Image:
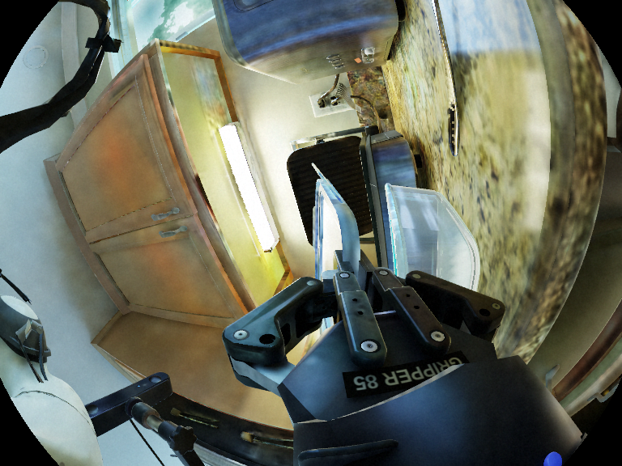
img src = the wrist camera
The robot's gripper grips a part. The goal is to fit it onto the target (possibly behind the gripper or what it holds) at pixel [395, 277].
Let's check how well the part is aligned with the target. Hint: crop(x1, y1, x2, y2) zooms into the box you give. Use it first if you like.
crop(220, 70, 560, 410)
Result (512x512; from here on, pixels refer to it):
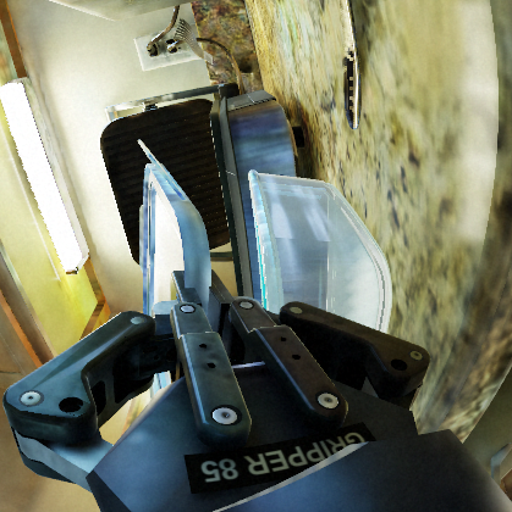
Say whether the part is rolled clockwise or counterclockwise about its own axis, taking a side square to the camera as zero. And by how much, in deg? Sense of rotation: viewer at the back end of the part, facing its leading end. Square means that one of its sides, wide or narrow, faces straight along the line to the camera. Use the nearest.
clockwise, 33°
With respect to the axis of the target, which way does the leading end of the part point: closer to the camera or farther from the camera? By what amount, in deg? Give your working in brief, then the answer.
If it were straight, the part would be seen about 104° from end-on
It's seen about 81° from end-on
Its back end leans 104 - 81 = 23° closer to the camera, so its leading end points farther from the camera
Final answer: farther, 23°
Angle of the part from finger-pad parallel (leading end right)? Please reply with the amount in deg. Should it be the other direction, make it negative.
88
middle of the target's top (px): (264, 312)
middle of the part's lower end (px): (171, 299)
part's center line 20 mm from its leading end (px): (143, 301)
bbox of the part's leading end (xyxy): [153, 157, 218, 470]
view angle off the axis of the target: 89°
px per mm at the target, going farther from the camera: 0.0
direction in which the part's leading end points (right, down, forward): [1.00, -0.03, 0.07]
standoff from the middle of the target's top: 63.6 mm
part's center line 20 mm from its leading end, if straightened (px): (144, 301)
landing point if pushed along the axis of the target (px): (262, 291)
